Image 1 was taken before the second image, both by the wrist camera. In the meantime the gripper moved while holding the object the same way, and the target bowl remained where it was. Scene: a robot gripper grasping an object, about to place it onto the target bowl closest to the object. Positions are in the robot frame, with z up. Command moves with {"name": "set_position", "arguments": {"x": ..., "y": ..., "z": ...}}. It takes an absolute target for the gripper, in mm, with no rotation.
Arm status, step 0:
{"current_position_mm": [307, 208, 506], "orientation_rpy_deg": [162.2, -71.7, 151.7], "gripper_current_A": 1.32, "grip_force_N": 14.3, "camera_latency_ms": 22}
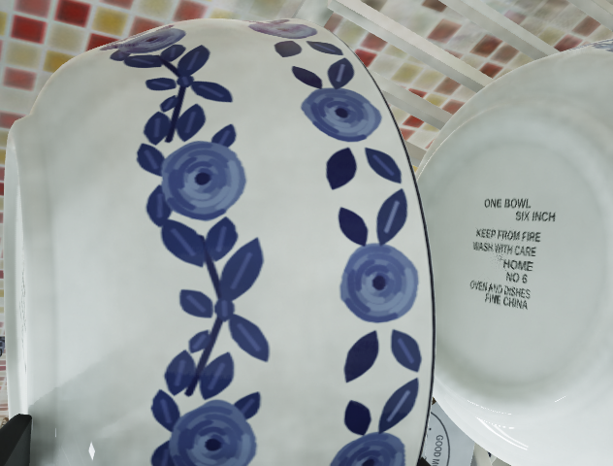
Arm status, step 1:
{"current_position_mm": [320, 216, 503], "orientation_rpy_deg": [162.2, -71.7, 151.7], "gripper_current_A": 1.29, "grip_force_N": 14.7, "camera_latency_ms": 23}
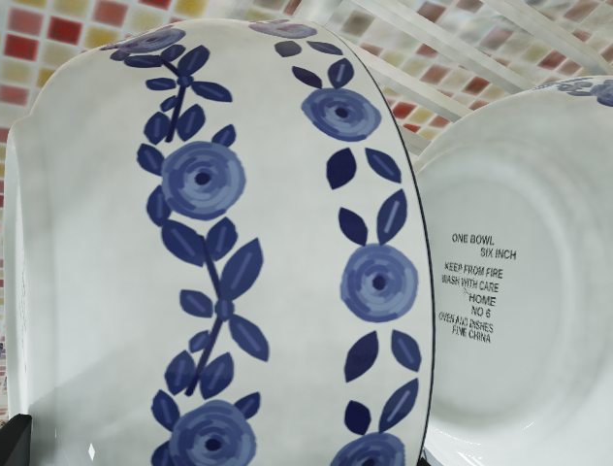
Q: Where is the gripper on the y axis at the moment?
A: 216
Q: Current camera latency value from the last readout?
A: 23 ms
